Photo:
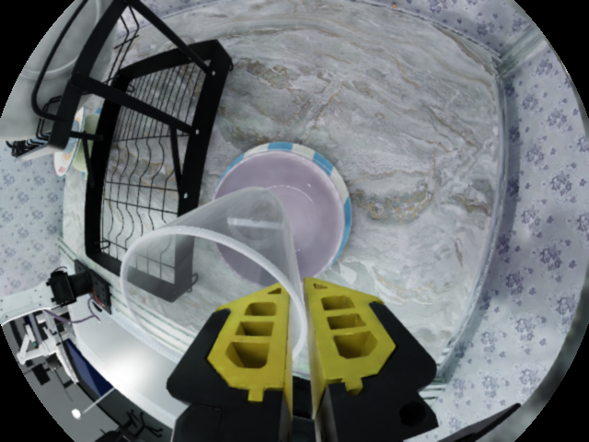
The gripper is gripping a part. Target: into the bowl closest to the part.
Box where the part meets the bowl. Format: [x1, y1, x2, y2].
[60, 90, 410, 440]
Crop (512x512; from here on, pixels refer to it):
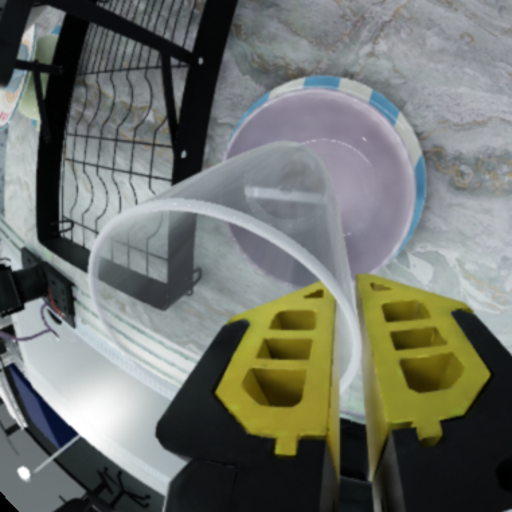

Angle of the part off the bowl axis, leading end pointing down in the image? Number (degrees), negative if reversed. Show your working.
Leading end at (286, 185)
50 mm back along its center line: (270, 216)
If it were straight, that would be at (255, 191)
The difference has a component of 27.9 px down in the image
At about 1.94 px/mm, that's 27.9 / 1.94 = 14.4 mm
Its back end leans asin(14.4 / 50) = 17° that way, so its leading end points up in the image
=> -17

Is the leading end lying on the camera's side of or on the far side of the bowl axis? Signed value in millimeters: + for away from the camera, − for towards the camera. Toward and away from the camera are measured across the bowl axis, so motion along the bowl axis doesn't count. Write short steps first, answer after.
Leading end at (286, 185), bowl at (308, 192)
Gap along the axis ≈ 22.2 mm
Pushed straight in, it lands at (296, 184)
Its miss has a component of 10.0 px away from the camera
Scale that way ≈ 1.31 px/mm
Offset = 10.0 / 1.31 = 7.6 mm
=> 7.6

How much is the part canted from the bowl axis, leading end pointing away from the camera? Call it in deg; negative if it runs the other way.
5

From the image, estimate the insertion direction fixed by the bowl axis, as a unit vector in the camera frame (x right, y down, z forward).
[0.16, -0.07, 0.99]

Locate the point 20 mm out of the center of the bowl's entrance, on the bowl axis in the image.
(300, 194)

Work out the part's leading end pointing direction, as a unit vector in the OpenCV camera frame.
[0.00, -0.33, 0.94]

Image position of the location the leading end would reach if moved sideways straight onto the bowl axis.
(299, 195)
